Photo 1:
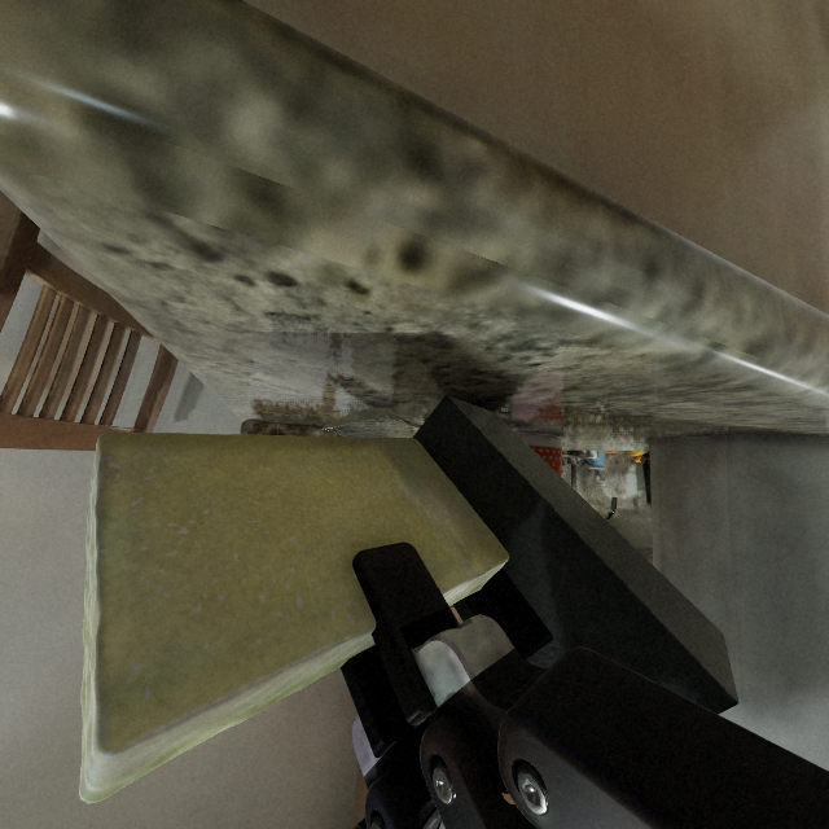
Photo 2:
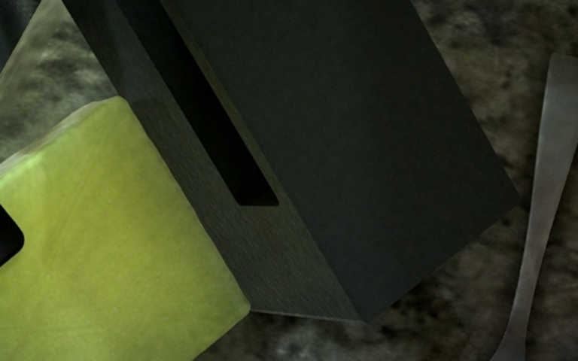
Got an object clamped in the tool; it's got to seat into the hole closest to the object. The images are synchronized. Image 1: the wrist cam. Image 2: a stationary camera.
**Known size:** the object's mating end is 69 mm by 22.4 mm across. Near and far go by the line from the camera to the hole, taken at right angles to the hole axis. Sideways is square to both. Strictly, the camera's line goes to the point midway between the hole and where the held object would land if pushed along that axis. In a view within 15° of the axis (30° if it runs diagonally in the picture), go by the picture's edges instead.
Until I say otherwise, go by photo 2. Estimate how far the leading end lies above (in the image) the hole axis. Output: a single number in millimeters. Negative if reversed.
-22
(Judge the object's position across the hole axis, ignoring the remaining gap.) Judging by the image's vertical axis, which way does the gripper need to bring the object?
Up
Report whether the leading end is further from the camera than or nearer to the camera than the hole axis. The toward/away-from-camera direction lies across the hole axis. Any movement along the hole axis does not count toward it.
Further
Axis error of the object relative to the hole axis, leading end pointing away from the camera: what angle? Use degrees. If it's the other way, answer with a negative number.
6
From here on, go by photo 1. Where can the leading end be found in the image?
(445,505)
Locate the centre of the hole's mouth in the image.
(474,572)
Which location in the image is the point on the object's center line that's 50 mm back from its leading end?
(355,524)
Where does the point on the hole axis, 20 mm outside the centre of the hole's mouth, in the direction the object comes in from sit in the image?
(450,582)
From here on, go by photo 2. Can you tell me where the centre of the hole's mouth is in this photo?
(190,90)
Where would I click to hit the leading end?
(173,203)
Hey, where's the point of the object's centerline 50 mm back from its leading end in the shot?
(32,310)
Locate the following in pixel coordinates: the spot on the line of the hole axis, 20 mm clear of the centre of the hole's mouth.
(131,132)
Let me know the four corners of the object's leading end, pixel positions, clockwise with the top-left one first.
(89,101), (126,91), (257,306), (217,309)
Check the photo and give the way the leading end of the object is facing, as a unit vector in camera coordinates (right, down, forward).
[0.69, -0.54, 0.48]
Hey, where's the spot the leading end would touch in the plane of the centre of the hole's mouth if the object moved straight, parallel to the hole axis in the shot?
(214,174)
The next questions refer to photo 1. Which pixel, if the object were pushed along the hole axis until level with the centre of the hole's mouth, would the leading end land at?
(462,504)
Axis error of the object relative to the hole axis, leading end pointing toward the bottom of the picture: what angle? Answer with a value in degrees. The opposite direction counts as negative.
-3
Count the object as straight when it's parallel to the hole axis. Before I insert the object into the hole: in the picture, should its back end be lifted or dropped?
Lifted
